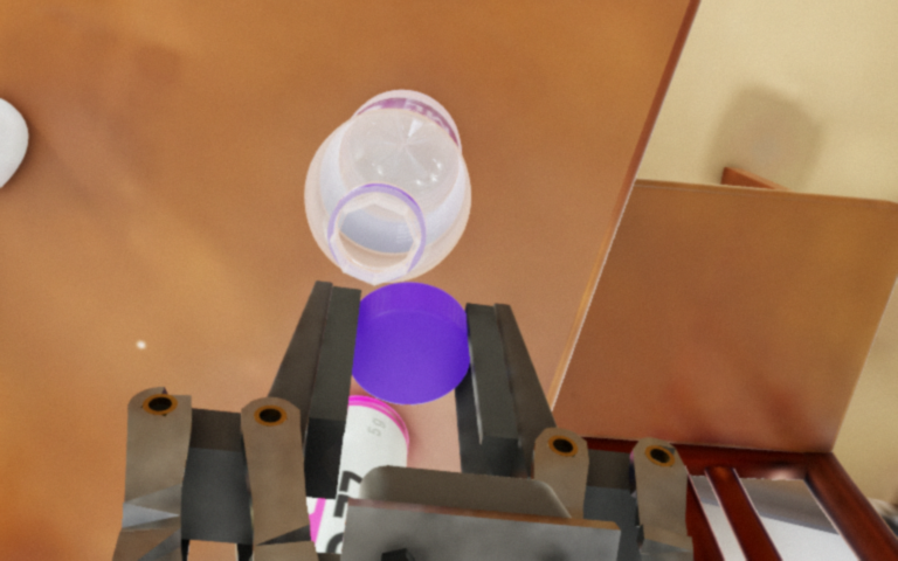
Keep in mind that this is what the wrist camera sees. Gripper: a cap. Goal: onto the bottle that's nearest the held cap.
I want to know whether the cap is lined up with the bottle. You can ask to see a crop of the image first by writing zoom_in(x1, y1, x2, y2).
zoom_in(250, 140, 550, 440)
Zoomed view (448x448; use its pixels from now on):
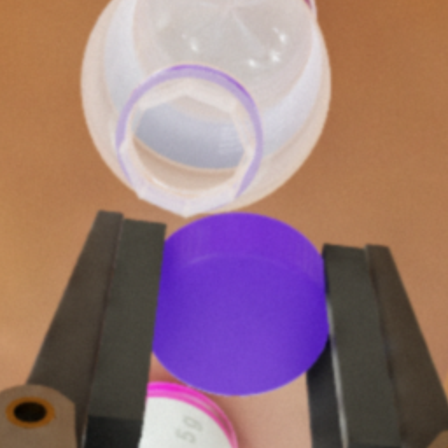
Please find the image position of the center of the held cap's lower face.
(237, 288)
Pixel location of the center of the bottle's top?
(186, 153)
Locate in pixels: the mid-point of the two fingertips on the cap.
(237, 287)
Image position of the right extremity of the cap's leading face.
(327, 300)
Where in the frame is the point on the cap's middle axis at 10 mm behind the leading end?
(237, 323)
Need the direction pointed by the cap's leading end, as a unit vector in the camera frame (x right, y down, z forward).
[-0.03, -0.54, 0.84]
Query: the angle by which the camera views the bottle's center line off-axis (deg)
16 deg
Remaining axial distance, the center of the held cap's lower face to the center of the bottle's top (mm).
34.2 mm
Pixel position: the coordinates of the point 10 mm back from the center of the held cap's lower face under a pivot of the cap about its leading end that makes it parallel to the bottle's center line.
(235, 309)
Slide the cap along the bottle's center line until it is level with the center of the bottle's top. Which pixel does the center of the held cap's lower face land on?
(243, 226)
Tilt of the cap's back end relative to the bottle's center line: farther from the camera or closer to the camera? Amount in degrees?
farther, 15 deg
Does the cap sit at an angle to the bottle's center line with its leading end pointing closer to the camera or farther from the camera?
closer
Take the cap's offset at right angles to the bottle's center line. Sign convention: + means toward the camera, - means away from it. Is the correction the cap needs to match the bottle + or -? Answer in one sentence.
The correction is +.
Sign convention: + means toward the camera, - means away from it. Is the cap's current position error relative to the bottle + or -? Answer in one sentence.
The error is -.
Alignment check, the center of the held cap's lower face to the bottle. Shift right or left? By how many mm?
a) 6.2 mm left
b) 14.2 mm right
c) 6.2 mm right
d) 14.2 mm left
d
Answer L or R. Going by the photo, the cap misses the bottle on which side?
R
